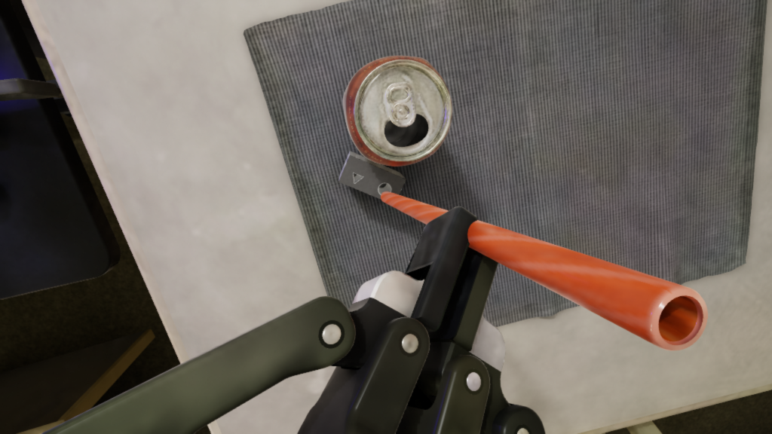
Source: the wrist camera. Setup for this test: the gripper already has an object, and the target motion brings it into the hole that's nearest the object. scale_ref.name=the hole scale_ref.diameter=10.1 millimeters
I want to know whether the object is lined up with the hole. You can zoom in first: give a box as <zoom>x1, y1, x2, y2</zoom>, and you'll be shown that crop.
<zoom>320, 150, 420, 250</zoom>
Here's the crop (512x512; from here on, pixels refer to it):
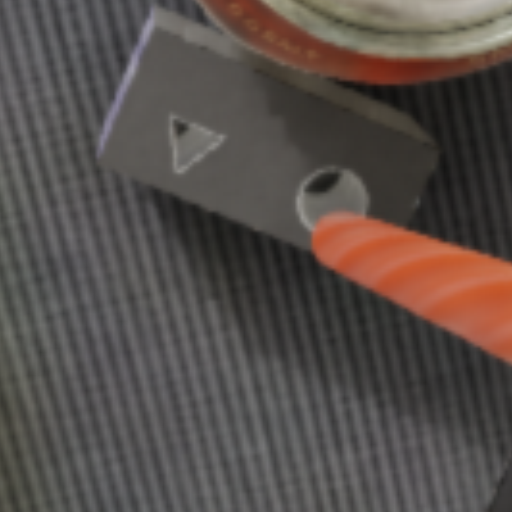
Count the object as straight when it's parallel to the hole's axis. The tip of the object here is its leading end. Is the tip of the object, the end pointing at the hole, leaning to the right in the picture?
No
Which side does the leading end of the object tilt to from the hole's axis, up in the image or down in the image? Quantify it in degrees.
Down, 8 degrees
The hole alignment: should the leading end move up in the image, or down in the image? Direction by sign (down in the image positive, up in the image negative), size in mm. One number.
-0.8
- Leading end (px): (340, 239)
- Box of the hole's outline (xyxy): [301, 170, 364, 233]
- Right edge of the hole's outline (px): (364, 201)
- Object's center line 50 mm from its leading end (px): (409, 268)
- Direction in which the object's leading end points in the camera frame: [-0.16, -0.12, 0.98]
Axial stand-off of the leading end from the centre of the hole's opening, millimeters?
Hard to tell when looking along the axis: probably 16 to 47 mm. A look from the side would help.
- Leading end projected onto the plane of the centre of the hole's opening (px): (325, 207)
